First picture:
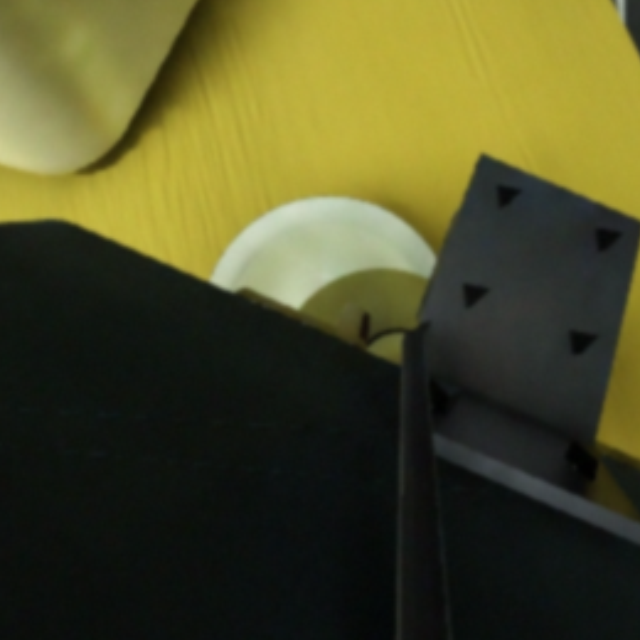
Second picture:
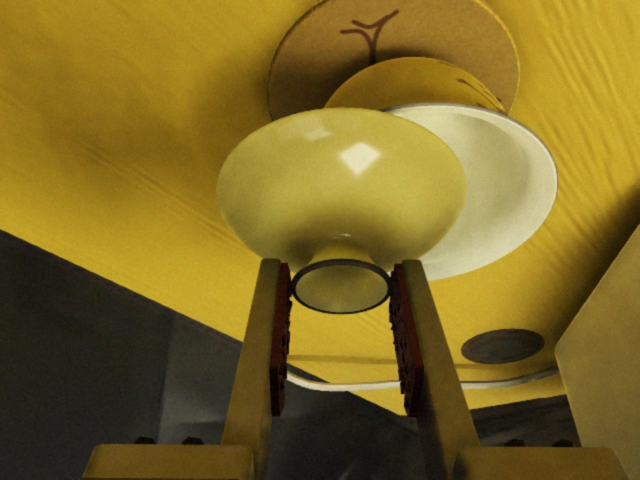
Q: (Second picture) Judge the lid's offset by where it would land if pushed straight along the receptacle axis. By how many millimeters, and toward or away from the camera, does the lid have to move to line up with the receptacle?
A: 16 mm away from the camera.

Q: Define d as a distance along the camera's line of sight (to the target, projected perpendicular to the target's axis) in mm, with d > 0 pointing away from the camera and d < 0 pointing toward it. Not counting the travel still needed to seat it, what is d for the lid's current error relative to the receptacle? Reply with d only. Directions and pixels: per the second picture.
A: -16

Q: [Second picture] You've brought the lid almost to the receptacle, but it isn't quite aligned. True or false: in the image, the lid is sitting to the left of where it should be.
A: True

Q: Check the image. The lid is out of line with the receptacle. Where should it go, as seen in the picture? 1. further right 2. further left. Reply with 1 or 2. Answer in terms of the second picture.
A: 1
